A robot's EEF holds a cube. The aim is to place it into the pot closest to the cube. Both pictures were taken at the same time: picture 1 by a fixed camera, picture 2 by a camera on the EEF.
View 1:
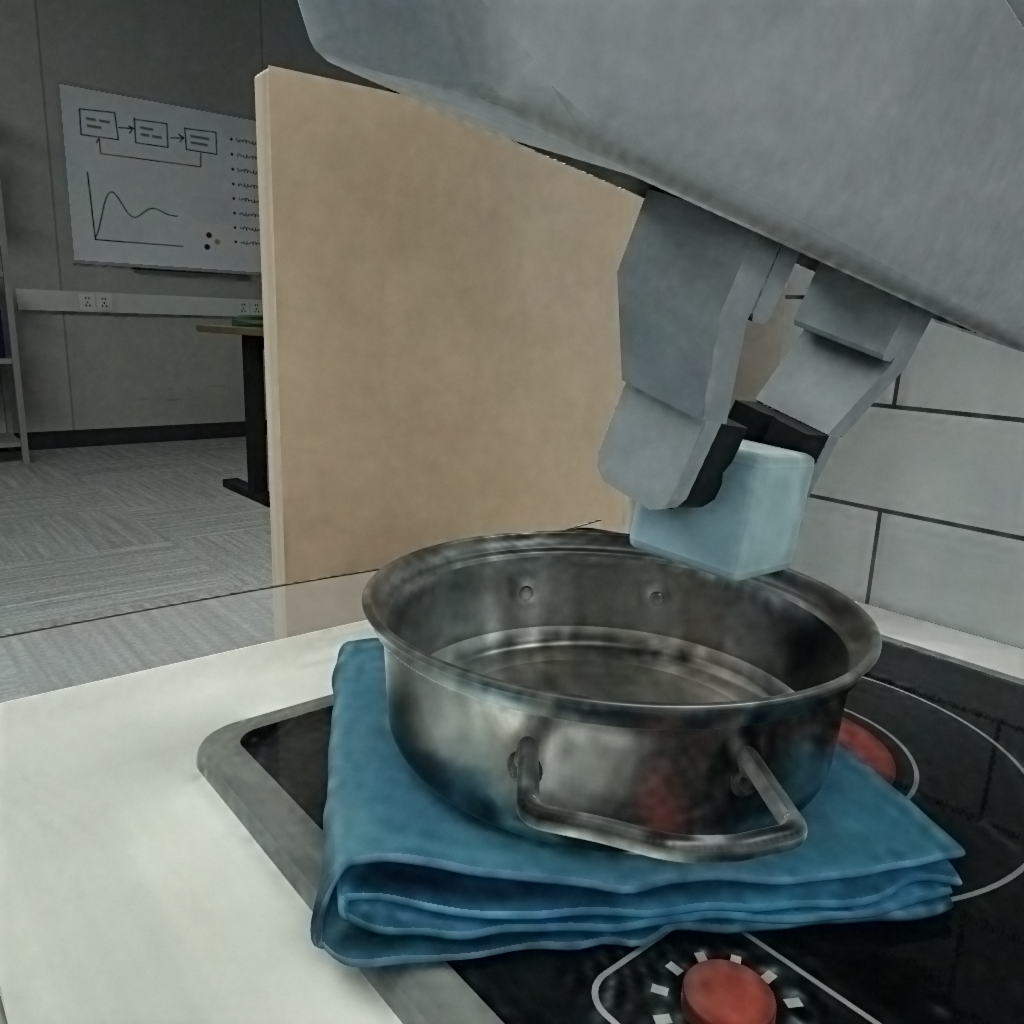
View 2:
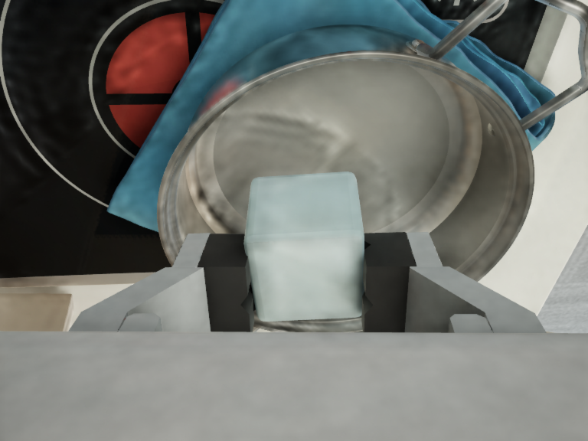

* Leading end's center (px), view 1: (708, 558)
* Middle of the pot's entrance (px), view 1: (612, 595)
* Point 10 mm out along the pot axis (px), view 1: (615, 548)
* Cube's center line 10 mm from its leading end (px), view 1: (719, 510)
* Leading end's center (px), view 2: (306, 213)
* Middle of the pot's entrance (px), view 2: (347, 225)
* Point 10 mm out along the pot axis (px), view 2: (353, 252)
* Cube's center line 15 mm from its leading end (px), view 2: (306, 255)
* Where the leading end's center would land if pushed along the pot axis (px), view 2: (302, 189)
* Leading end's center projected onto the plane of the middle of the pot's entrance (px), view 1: (704, 601)
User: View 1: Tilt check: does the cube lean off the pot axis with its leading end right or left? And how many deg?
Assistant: 7 degrees left
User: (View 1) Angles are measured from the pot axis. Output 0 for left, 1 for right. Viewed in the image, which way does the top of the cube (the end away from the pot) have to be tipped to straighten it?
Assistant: 0
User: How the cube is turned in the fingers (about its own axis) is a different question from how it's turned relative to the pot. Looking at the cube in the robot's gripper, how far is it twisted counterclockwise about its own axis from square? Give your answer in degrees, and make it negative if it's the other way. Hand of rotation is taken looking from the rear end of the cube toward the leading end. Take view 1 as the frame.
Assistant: 3
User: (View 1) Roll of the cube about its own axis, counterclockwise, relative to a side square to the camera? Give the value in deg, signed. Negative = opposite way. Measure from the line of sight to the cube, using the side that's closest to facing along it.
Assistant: -27
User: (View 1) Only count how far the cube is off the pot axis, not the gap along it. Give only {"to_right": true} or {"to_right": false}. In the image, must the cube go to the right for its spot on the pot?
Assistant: {"to_right": false}
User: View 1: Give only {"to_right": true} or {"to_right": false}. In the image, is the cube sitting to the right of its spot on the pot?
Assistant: {"to_right": true}
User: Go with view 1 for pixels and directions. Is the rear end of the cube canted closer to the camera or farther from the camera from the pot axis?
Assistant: Farther
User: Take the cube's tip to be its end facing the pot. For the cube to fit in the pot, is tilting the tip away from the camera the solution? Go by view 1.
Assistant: Yes
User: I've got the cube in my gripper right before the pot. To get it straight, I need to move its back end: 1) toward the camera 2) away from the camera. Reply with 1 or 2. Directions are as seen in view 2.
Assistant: 2
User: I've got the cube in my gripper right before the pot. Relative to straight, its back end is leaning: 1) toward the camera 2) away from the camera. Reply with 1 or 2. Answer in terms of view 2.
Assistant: 1
